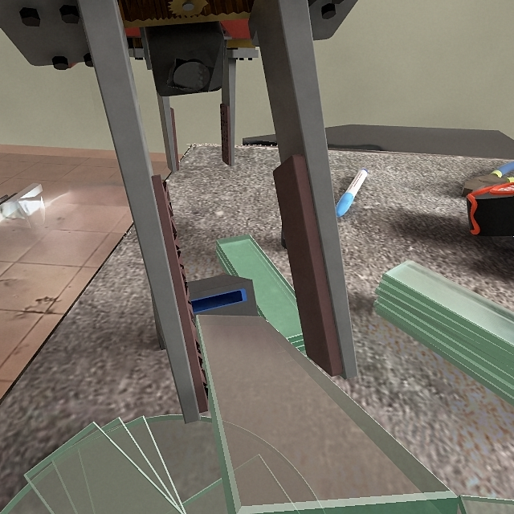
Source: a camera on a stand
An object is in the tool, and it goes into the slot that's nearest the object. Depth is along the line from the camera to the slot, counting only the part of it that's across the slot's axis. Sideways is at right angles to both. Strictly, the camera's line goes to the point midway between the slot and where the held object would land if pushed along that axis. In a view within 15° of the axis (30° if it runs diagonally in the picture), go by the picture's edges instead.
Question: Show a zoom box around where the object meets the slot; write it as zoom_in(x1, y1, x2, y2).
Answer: zoom_in(90, 194, 410, 514)
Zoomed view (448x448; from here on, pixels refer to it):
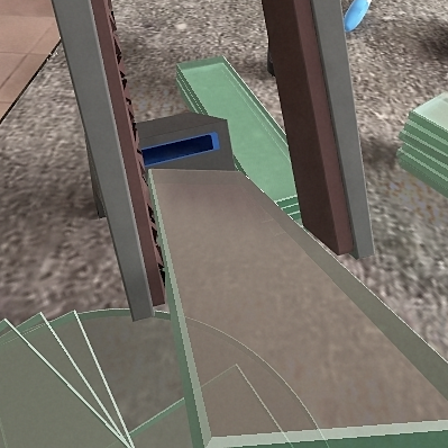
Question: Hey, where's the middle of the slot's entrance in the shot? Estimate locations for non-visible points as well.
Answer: (171, 151)
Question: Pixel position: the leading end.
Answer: (195, 176)
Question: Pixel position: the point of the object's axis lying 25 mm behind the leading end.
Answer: (207, 196)
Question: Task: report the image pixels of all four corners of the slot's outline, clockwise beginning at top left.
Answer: (126, 153), (211, 134), (213, 149), (129, 169)
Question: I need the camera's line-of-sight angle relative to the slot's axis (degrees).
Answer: 16°
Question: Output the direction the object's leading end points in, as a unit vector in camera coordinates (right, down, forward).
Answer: [-0.20, -0.04, 0.98]
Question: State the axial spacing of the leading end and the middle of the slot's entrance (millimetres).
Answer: 21.1 mm
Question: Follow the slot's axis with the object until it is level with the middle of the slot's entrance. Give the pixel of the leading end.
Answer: (178, 166)
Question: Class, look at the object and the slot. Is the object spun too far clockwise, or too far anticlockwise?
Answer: clockwise
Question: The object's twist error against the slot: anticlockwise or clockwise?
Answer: The twist error is clockwise.
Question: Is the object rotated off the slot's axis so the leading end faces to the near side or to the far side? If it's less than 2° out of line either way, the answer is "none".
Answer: far side
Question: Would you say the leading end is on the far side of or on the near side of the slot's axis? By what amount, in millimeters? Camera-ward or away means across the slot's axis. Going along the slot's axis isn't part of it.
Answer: far side, 5.0 mm
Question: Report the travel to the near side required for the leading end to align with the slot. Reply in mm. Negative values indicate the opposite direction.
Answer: 5.0
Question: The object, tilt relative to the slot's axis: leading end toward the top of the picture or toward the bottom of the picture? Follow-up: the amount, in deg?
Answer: up, 6°
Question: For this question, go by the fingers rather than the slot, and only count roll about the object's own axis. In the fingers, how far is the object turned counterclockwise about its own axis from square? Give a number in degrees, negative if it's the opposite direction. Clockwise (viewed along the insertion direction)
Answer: -15
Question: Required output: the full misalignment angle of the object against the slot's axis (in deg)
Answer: 9°
